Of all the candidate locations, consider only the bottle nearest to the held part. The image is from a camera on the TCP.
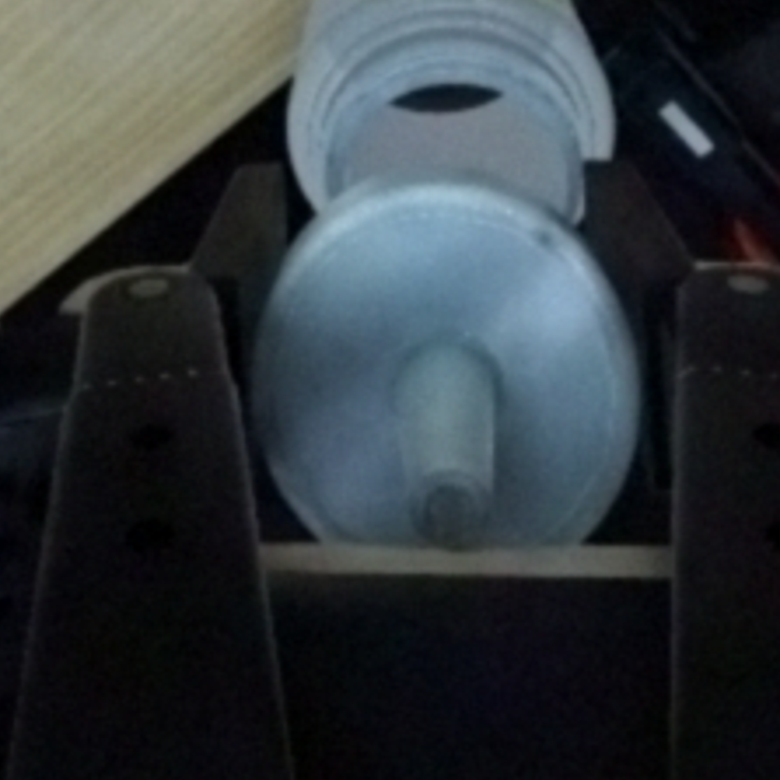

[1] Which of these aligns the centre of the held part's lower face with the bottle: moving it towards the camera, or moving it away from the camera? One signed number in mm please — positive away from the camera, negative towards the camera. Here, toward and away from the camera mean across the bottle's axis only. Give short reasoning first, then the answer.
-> Leading end at [441, 348], bottle at [454, 186]
Gap along the axis ≈ 25.1 mm
Pushed straight on, it lands at [433, 216]
Its miss has a component of 28.3 px away from the camera
Scale that way ≈ 6.63 px/mm
Offset = 28.3 / 6.63 = 4.3 mm
=> -4.3
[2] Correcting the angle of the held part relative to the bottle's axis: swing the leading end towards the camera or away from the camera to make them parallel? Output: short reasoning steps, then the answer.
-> If it were straight, the held part would be seen about 40° from end-on
It's seen about 20° from end-on
Its rear end leans 40 - 20 = 20° towards the camera, so its leading end points away from the camera
=> Towards
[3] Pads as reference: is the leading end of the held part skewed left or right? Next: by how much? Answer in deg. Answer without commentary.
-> 0°
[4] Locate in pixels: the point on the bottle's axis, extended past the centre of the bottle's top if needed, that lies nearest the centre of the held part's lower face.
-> [467, 313]
